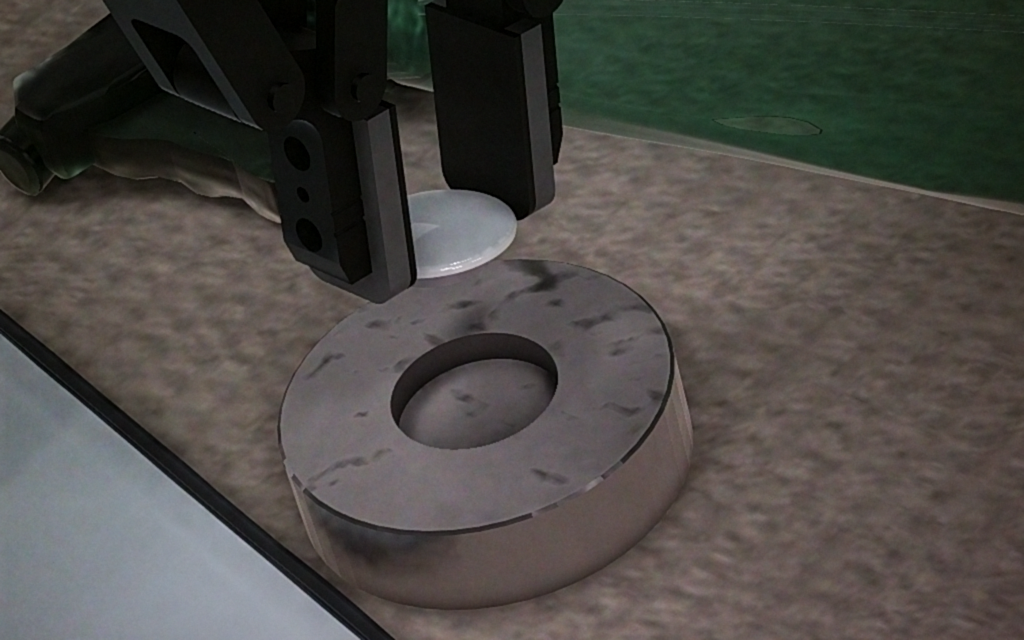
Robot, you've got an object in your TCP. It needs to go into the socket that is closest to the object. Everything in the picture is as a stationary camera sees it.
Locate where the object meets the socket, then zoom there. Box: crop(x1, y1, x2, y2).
crop(310, 190, 690, 570)
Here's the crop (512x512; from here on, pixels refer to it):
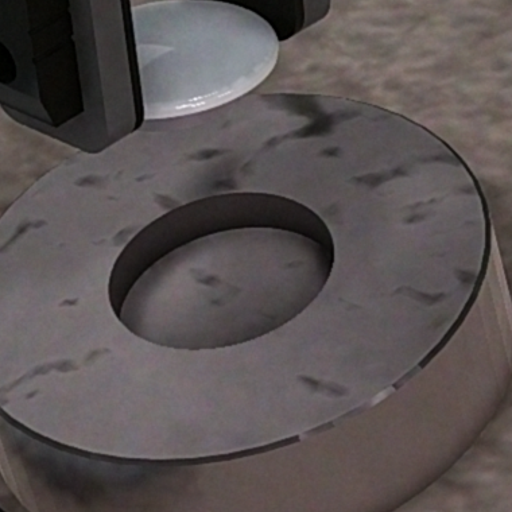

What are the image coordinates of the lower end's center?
(171, 95)

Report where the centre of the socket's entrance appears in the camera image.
(221, 269)

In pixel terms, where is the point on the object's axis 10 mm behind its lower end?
(161, 28)

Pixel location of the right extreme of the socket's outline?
(332, 237)

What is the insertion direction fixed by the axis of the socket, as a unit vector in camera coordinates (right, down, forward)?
[0.21, 0.74, 0.63]

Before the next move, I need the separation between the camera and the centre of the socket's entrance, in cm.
70.2 cm

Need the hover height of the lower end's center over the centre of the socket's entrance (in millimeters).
18.0

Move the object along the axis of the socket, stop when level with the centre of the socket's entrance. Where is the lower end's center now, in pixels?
(201, 197)

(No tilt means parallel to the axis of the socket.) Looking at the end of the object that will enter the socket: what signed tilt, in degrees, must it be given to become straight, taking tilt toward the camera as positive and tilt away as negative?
-10°

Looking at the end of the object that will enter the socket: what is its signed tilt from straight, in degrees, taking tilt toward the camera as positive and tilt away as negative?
10°

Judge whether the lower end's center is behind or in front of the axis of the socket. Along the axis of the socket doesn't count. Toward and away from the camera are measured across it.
Behind

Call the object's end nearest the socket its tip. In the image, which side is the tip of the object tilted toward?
Left

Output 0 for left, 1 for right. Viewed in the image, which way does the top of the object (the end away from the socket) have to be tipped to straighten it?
0
